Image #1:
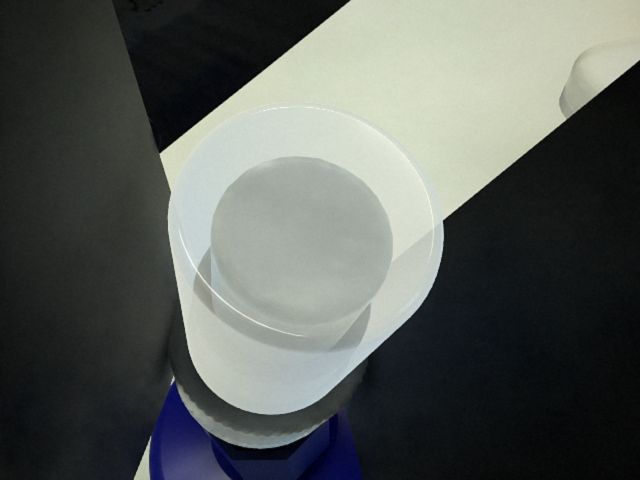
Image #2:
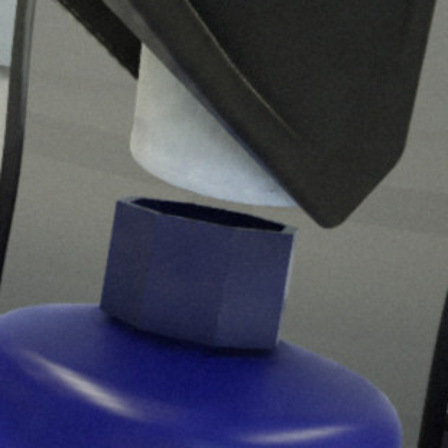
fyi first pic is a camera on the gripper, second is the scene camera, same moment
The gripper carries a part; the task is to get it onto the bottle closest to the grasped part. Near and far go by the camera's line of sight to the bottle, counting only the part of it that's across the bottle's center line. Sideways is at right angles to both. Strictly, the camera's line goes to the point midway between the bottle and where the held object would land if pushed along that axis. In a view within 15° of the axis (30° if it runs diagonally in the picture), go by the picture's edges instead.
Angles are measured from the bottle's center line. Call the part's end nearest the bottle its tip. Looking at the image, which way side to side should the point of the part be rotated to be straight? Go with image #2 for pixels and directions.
Left

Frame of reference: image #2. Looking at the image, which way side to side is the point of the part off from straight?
Right

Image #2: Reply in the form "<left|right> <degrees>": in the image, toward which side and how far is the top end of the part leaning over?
left 2

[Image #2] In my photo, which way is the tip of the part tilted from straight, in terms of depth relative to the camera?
Away from the camera

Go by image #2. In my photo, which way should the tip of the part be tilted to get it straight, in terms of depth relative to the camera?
Toward the camera

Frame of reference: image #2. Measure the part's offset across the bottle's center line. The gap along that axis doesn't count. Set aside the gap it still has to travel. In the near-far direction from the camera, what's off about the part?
It's too far from the camera.

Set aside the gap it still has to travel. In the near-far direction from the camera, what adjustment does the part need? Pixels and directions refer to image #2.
Move it nearer the camera.

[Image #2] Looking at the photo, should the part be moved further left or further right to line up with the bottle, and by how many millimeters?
Further left, 3 mm
